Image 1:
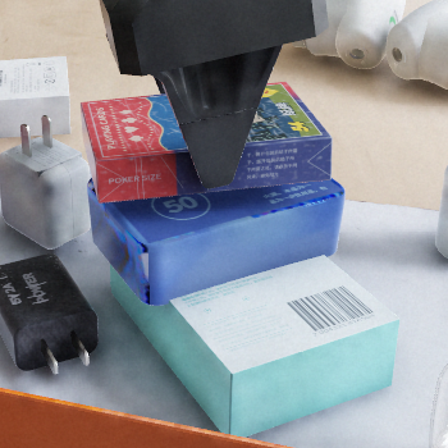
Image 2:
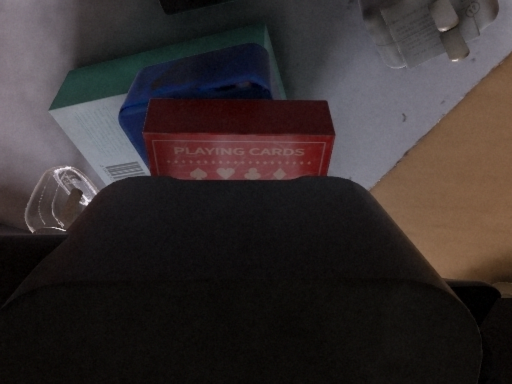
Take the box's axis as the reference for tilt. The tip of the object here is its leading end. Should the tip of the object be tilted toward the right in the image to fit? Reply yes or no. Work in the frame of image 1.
no
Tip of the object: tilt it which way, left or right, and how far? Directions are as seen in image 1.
2° to the left
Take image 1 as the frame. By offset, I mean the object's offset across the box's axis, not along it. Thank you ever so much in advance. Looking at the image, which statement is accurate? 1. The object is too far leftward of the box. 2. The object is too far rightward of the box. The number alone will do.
1
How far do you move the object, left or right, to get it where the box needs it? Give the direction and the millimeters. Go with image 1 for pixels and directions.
5.8 mm right
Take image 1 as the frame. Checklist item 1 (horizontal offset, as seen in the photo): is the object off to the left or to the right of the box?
Left
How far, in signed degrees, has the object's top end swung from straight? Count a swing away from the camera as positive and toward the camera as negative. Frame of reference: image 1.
+3°
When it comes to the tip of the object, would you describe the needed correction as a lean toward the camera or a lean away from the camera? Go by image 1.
Away
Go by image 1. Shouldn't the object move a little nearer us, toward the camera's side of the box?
Yes
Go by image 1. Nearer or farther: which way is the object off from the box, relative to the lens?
Farther
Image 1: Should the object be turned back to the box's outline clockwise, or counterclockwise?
counterclockwise
